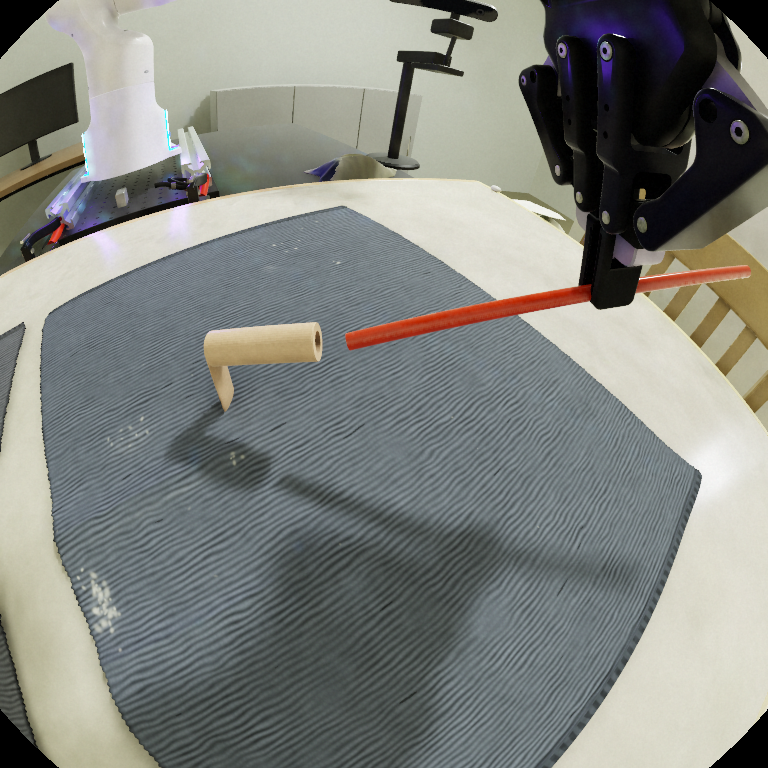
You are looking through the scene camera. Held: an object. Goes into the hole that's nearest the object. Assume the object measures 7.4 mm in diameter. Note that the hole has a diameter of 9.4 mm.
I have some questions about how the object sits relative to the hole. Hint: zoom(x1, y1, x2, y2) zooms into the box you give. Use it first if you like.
zoom(280, 280, 400, 400)
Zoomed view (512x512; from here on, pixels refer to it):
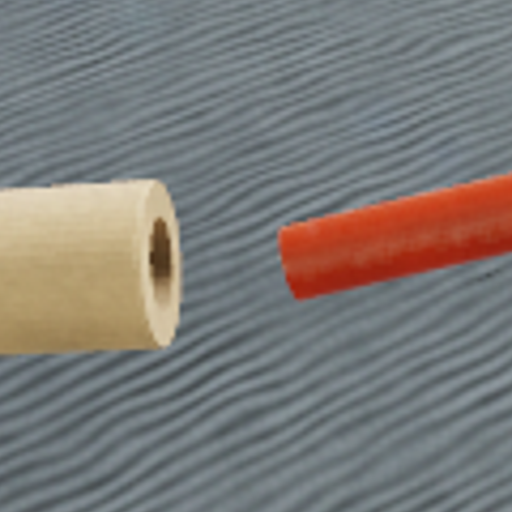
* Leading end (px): (289, 264)
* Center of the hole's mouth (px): (161, 264)
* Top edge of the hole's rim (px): (159, 216)
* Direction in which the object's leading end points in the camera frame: [-0.97, 0.21, 0.13]
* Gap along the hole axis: 13 mm
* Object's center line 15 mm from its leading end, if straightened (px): (445, 258)
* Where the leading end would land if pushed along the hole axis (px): (162, 270)
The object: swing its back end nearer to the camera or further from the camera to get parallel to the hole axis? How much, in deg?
Further, 3°
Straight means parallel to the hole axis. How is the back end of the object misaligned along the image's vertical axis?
Tilted up
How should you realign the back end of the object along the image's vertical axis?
Tilt it down
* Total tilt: 11°
